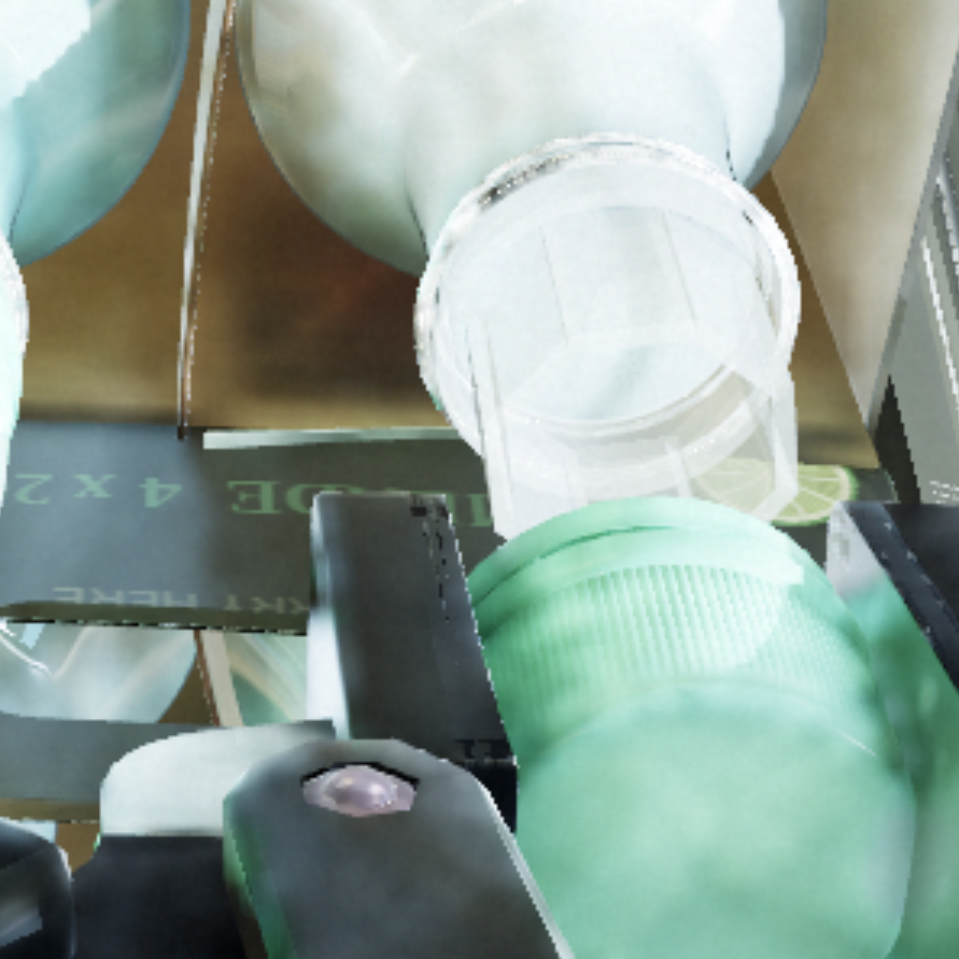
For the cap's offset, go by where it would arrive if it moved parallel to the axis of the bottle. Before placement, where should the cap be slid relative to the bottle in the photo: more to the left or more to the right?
It should be slid more to the right.

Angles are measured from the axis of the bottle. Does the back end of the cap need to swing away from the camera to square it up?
Yes

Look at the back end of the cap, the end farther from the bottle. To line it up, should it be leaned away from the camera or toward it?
Away
